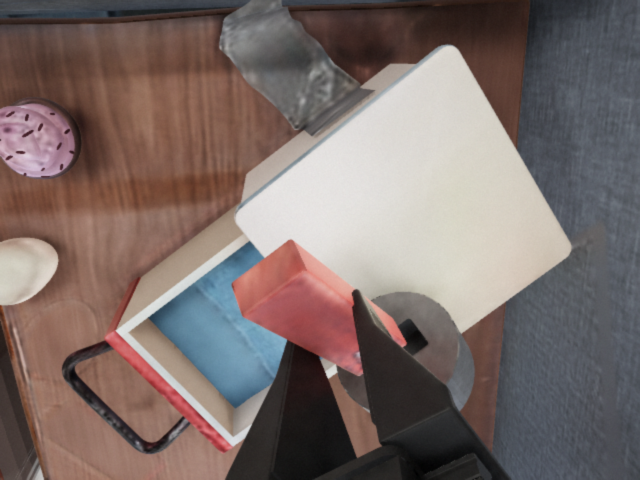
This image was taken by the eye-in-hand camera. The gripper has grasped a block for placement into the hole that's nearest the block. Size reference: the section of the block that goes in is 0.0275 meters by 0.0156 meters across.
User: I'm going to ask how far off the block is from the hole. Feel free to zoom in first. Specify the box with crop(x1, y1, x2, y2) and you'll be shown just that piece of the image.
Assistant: crop(230, 180, 510, 460)
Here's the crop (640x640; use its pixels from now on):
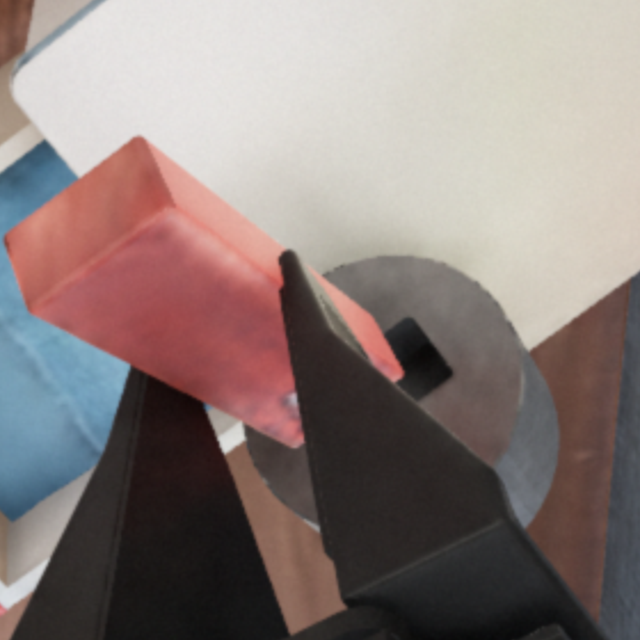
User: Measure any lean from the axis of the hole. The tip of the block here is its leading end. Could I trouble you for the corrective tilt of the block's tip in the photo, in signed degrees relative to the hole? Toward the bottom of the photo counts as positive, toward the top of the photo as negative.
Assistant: +5°
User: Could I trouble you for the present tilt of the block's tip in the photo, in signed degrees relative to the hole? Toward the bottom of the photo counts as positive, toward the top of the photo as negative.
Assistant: -5°
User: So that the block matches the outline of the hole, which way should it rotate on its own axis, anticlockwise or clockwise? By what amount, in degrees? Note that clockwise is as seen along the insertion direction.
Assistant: 6° anticlockwise
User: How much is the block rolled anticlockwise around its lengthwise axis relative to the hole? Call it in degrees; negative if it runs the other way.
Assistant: -6
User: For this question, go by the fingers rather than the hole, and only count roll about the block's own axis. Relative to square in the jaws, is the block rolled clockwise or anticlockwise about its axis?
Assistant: anticlockwise
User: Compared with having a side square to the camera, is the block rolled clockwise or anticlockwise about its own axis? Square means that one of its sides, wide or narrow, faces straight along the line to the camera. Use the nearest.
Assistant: clockwise
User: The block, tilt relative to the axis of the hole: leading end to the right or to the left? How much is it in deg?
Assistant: 5° right
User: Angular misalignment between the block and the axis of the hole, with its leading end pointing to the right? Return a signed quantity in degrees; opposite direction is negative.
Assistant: 5
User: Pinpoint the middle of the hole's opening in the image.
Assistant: (375, 385)
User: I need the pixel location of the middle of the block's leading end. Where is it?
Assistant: (333, 382)
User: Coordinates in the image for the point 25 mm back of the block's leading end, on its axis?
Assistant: (276, 345)
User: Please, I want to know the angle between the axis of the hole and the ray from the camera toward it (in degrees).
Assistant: 29
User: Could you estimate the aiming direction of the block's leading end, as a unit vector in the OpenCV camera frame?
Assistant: [0.51, 0.43, 0.75]
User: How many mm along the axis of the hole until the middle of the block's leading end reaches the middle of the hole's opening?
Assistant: 6.2 mm
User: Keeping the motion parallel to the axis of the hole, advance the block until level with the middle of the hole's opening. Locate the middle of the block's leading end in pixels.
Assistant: (344, 394)
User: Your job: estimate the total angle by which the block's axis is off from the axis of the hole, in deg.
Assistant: 7
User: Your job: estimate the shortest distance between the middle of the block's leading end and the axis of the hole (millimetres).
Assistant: 6.6
